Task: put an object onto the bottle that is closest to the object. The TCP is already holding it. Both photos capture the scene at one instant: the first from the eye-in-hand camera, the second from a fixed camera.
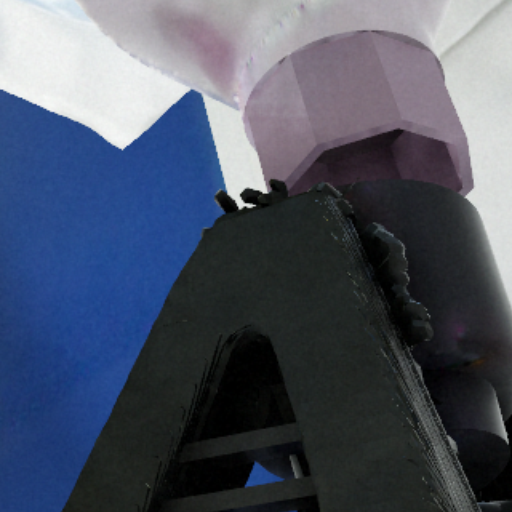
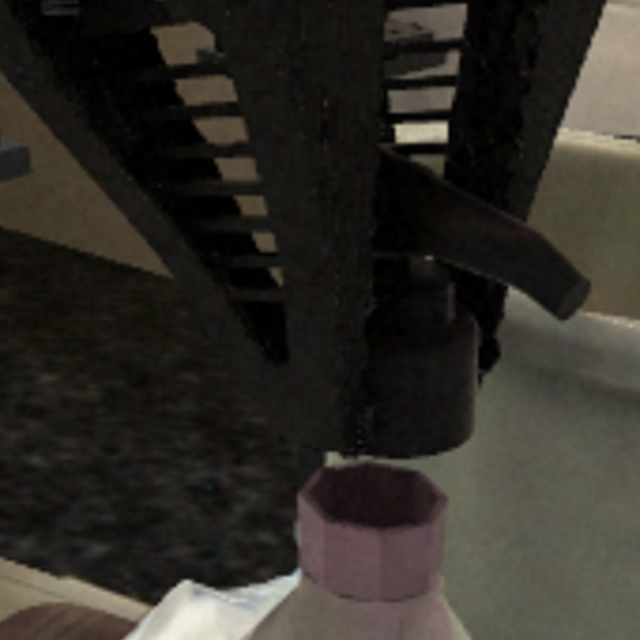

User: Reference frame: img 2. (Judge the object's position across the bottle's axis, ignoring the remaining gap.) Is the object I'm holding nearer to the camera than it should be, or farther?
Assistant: It's farther than it should be.
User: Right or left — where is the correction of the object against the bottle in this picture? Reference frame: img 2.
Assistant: Left
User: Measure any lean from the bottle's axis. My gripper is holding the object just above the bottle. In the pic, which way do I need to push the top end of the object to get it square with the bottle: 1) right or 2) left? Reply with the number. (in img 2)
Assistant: 1
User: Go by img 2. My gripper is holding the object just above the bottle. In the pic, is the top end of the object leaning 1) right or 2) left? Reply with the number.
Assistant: 2
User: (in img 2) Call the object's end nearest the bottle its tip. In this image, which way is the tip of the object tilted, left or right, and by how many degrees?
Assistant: Right, 2 degrees
